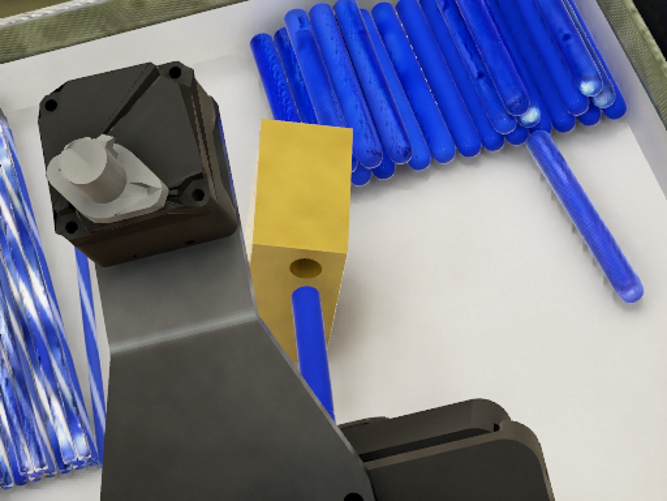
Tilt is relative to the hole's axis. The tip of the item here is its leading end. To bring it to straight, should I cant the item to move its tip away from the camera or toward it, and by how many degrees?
Tip toward the camera, 2°
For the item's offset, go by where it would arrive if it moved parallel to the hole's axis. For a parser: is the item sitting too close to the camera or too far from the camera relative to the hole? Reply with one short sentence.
It is too far from the camera.
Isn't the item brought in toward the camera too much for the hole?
No
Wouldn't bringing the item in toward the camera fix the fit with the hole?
Yes
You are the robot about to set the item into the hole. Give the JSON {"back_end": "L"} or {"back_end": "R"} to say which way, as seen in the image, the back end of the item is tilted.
{"back_end": "R"}
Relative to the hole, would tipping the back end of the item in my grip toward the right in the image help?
No
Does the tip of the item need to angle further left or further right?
Further right
